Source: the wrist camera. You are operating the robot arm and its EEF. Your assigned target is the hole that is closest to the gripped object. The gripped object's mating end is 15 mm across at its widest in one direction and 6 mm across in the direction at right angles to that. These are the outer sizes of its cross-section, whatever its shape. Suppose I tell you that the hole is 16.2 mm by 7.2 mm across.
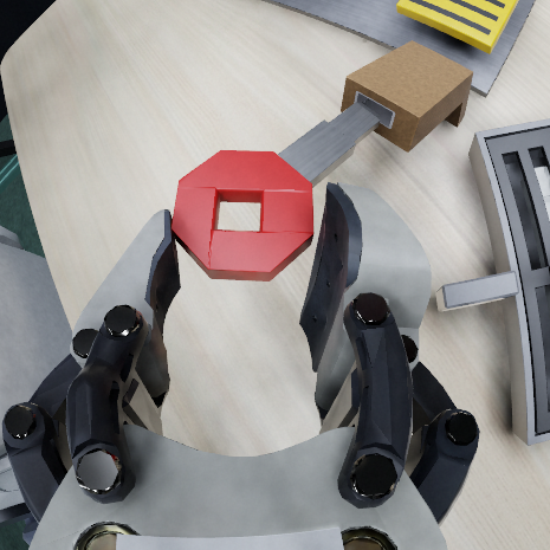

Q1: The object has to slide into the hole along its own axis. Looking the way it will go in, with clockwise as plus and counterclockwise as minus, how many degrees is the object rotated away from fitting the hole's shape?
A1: +6.6°

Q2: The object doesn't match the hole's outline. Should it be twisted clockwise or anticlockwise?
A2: anticlockwise

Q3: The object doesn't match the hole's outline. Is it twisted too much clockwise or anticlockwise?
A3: clockwise

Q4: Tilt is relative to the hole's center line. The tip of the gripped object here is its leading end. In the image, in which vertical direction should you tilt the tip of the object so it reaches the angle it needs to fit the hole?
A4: Down

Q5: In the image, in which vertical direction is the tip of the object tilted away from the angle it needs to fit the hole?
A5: Up

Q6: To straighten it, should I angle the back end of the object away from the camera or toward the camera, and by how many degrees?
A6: Toward the camera, 6.5 degrees

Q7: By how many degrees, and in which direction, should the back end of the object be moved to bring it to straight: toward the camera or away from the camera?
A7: 6.5°, toward the camera

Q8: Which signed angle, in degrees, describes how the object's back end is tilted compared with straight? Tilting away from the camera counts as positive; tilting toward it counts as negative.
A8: +6.5°
